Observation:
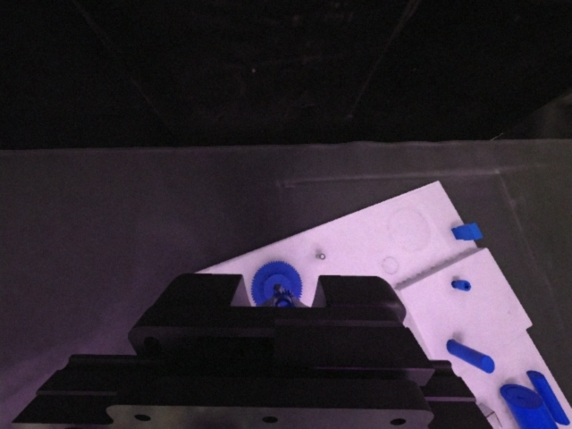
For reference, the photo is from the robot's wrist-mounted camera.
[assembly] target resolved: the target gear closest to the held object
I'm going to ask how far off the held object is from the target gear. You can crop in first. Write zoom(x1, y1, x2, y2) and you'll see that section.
zoom(230, 230, 330, 330)
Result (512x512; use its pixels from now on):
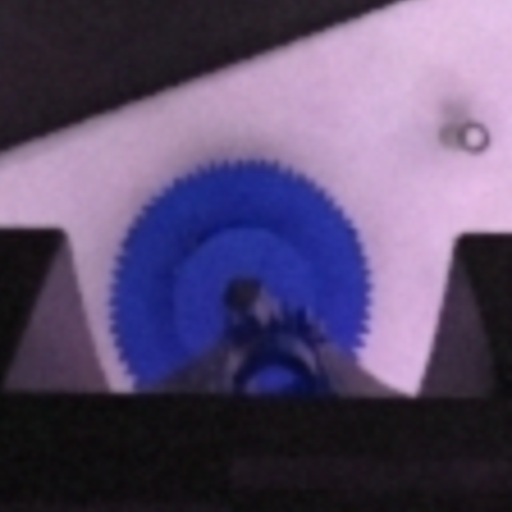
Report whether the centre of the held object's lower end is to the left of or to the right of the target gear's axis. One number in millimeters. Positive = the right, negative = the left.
3.3
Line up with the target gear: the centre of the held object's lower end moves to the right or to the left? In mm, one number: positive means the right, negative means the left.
-3.3
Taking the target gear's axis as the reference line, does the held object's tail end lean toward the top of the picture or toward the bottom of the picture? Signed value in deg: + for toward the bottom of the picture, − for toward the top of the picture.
5
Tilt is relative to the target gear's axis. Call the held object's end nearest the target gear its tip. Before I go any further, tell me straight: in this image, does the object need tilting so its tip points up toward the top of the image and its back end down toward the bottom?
No
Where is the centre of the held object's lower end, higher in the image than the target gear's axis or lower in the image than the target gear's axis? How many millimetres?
3.8 mm lower
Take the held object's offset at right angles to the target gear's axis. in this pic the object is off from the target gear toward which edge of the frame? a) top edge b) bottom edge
b
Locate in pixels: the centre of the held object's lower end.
[273, 358]
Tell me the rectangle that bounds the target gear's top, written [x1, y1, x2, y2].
[170, 224, 319, 384]
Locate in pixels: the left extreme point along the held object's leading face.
[213, 358]
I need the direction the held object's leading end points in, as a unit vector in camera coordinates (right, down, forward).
[-0.02, 0.14, 0.99]
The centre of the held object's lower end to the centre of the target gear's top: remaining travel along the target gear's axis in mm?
Can't tell exactly from nearly end-on: roughly 18 to 41 mm. A side view would help.
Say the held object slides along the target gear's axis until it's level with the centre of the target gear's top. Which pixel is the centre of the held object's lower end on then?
[259, 321]
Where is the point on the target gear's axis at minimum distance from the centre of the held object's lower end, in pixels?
[256, 336]
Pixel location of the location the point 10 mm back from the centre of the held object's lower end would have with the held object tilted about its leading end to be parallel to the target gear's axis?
[278, 372]
